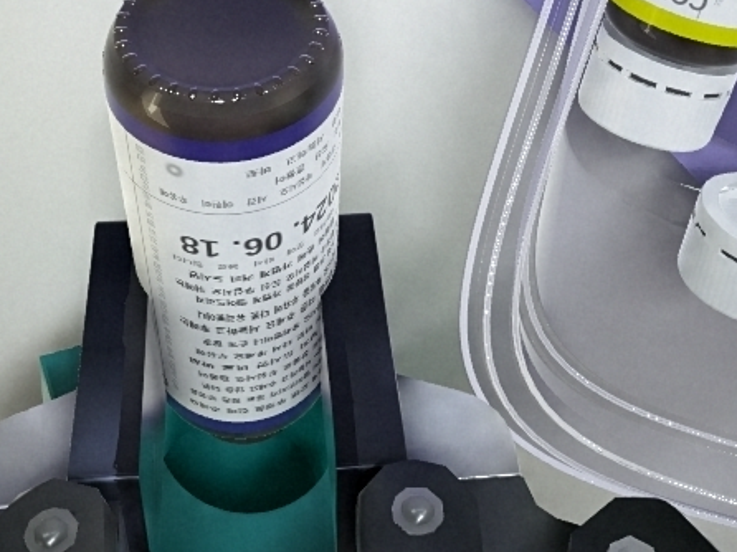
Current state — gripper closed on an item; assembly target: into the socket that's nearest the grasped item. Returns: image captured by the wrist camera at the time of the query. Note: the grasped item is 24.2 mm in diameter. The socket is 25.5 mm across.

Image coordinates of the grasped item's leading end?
(245, 391)
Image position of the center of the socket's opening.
(247, 426)
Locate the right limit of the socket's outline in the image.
(335, 440)
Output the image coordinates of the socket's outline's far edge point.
(260, 349)
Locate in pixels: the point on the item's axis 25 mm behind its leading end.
(239, 289)
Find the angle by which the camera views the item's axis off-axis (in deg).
30
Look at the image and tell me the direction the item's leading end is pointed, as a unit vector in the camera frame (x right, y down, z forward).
[-0.02, 0.69, 0.72]
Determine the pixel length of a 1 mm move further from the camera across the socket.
6.4
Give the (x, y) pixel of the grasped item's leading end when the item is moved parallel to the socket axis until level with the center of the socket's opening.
(242, 410)
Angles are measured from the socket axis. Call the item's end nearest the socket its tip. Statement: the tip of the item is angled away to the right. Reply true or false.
true
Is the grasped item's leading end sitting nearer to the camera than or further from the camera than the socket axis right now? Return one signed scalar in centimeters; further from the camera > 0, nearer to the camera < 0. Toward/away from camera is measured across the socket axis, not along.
0.24
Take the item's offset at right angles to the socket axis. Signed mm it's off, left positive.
1.1 mm
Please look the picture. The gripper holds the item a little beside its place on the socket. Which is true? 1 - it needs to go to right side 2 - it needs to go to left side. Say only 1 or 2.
1
